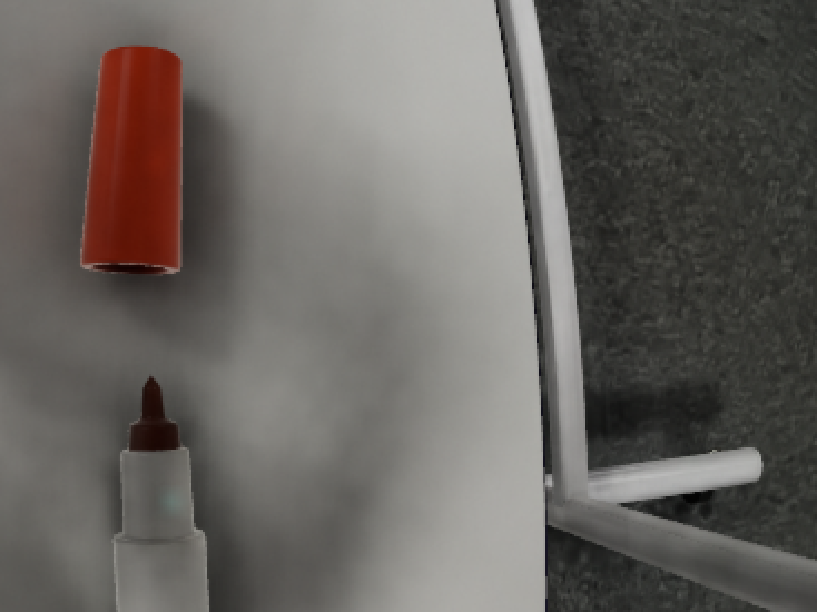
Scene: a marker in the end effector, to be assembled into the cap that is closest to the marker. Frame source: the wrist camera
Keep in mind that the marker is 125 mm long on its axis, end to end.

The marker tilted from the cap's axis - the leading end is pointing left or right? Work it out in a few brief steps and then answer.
Leading end at [151, 374]
30 mm back along its center line: [160, 557]
If it were straight, that would be at [143, 557]
The difference has a component of 16.6 px right
At about 6.14 px/mm, that's 16.6 / 6.14 = 2.7 mm
Its tail end leans asin(2.7 / 30) = 5° that way, so its leading end points left
=> Left
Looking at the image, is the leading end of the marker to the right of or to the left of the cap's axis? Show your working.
Leading end at [151, 374], cap at [130, 268]
Gap along the axis ≈ 17.0 mm
Pushed straight in, it lands at [155, 269]
Its miss has a component of 25.7 px right
Scale that way ≈ 6.15 px/mm
Offset = 25.7 / 6.15 = 4.2 mm
=> Right
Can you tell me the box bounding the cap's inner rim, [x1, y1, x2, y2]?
[93, 264, 166, 273]
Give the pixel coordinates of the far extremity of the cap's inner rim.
[130, 273]
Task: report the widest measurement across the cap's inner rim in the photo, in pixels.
73 px
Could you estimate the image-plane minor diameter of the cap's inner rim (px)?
8 px
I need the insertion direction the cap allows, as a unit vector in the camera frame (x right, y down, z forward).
[0.04, -1.00, 0.06]
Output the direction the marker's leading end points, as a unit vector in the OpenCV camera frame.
[-0.05, -1.00, 0.06]
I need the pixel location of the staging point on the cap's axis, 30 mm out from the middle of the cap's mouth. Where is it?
[121, 453]
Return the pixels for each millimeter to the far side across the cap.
0.7
